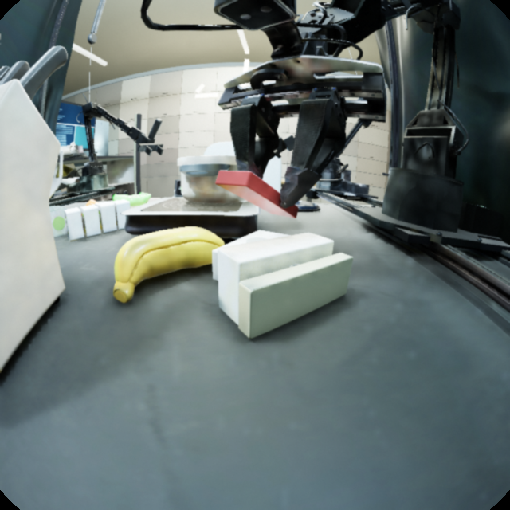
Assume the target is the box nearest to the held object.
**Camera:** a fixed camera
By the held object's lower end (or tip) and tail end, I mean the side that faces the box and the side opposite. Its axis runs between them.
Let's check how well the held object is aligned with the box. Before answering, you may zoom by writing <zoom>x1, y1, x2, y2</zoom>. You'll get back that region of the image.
<zoom>200, 130, 340, 270</zoom>
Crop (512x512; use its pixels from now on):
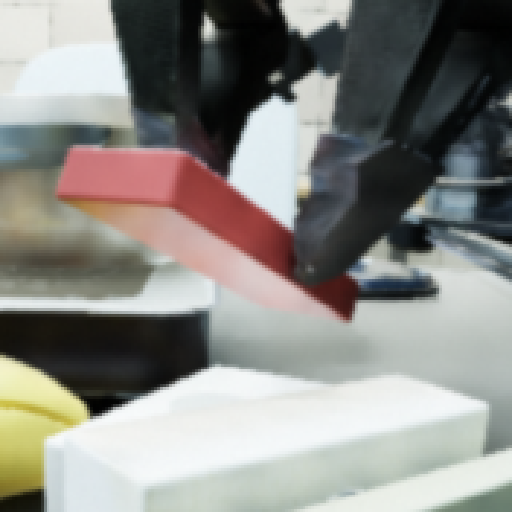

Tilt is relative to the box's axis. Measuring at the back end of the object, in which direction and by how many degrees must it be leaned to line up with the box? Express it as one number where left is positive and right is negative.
+12°

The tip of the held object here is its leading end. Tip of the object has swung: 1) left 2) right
1

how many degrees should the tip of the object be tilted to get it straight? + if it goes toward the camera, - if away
-18°

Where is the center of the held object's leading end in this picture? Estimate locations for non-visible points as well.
[224, 267]

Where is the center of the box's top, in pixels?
[215, 405]

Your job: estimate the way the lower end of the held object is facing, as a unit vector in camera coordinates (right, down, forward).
[-0.26, 0.97, 0.04]

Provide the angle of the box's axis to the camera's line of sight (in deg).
73 deg

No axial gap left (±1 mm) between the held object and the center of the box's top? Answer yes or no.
no

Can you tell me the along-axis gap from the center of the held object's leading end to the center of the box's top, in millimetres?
29 mm

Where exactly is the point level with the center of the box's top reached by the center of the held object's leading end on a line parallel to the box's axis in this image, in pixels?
[217, 410]
